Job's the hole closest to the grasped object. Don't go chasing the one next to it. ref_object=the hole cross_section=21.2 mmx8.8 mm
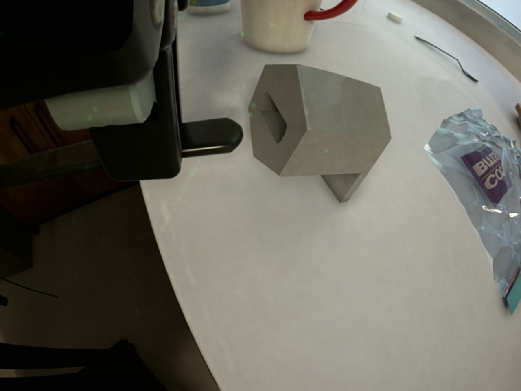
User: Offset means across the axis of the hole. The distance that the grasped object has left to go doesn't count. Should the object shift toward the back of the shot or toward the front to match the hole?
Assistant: Toward the back
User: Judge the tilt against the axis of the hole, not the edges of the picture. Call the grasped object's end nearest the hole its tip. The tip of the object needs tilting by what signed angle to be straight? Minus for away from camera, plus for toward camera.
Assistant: -19°
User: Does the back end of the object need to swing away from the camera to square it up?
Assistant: No
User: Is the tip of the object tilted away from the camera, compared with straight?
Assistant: No
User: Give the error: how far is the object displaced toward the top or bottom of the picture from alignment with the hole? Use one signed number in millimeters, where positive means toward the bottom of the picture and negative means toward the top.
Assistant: +5.7 mm
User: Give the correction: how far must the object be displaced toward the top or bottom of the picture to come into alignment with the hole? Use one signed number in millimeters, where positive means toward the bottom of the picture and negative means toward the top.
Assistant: -5.7 mm
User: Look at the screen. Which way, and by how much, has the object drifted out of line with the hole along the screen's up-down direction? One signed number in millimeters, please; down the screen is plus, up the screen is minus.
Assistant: +5.7 mm
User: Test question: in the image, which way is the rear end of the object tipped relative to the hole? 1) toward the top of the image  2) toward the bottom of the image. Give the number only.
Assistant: 2
